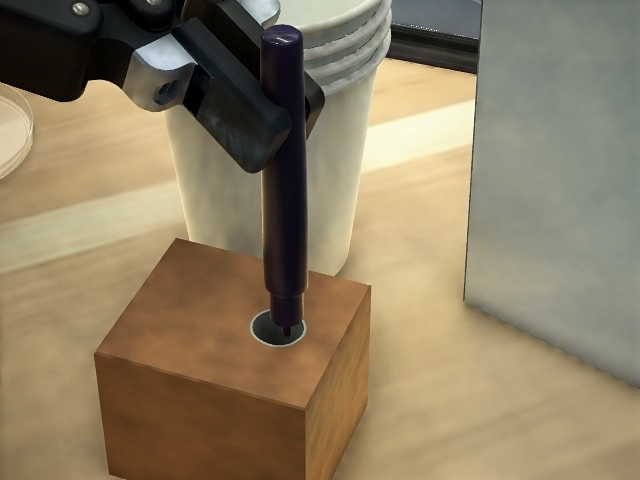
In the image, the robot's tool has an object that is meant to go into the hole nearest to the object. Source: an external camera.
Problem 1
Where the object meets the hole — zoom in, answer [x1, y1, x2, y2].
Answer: [160, 170, 400, 410]
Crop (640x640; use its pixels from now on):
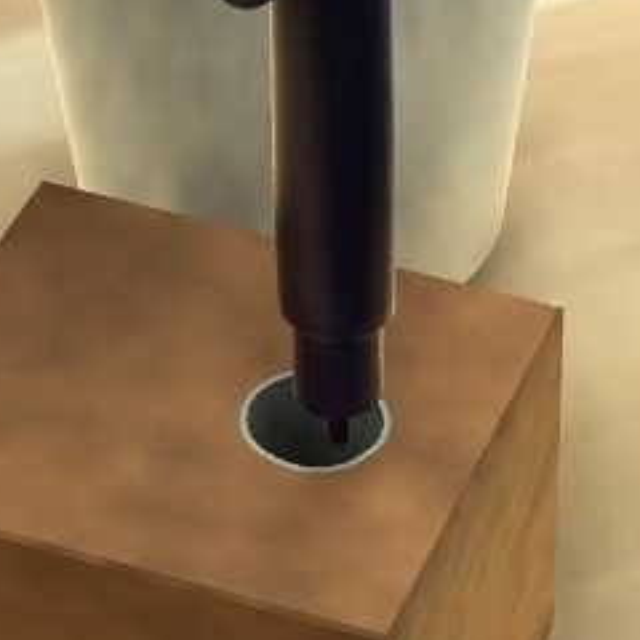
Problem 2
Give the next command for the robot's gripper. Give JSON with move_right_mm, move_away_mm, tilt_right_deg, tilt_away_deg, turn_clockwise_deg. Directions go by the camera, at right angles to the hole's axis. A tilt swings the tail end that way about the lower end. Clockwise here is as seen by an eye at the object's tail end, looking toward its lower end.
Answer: {"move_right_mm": -2.5, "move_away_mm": 5.1, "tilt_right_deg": 0, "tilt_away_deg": -1, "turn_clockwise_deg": 0}
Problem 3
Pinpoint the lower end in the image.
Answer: (339, 442)
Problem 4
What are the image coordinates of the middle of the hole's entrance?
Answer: (315, 419)
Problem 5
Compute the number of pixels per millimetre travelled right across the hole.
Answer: 9.4
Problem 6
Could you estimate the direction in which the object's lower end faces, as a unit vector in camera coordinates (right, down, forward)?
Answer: [0.01, 0.78, 0.62]
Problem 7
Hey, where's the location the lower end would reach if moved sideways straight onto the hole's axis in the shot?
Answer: (314, 410)
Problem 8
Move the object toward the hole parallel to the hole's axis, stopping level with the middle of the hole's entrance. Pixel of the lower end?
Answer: (339, 451)
